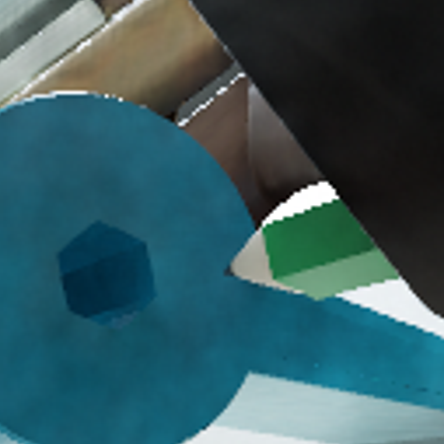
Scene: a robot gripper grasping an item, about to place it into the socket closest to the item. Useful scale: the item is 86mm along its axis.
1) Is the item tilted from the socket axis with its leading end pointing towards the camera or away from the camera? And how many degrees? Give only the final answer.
0°
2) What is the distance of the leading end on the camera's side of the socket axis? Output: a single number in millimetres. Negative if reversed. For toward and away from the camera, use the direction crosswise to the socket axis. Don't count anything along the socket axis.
-6
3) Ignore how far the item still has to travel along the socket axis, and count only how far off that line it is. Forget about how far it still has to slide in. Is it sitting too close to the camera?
No
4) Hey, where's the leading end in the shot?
(225, 272)
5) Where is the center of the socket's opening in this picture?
(108, 275)
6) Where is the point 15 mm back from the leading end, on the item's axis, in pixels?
(334, 237)
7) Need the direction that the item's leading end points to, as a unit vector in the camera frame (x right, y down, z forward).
[-0.63, 0.12, 0.77]
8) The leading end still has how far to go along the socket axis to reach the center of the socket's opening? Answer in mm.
7 mm
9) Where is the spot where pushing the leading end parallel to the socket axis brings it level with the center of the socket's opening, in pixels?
(182, 286)
